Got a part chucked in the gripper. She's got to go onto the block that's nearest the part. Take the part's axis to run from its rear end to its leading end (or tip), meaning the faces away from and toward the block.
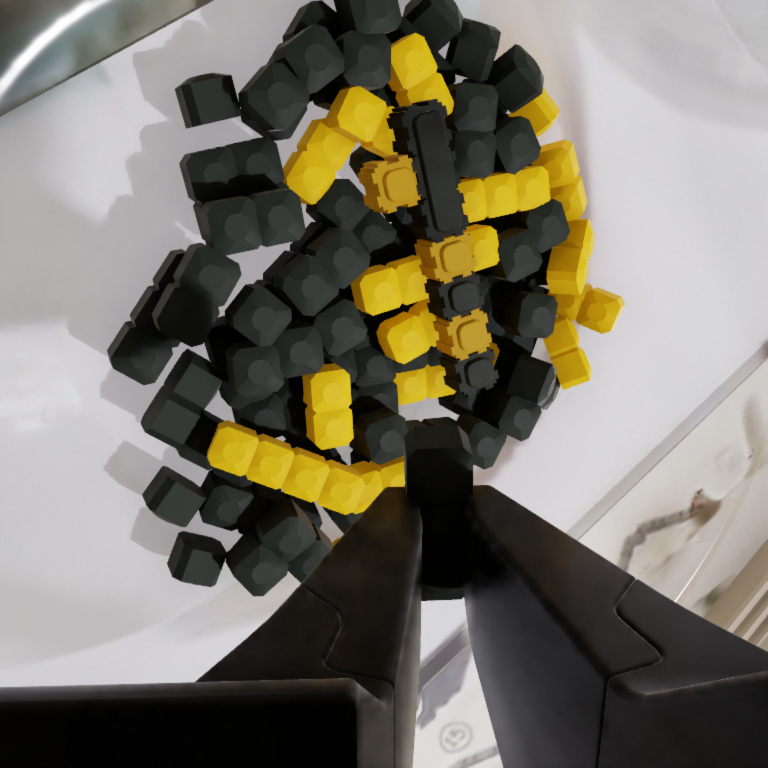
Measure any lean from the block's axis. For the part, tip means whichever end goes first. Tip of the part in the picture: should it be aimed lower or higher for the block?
lower

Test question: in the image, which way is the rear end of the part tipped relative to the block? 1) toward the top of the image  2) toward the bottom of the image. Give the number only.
2

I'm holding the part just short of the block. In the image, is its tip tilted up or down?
Up

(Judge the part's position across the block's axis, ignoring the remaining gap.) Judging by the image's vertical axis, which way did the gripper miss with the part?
Down

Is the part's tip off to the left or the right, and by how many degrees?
The right, 21°
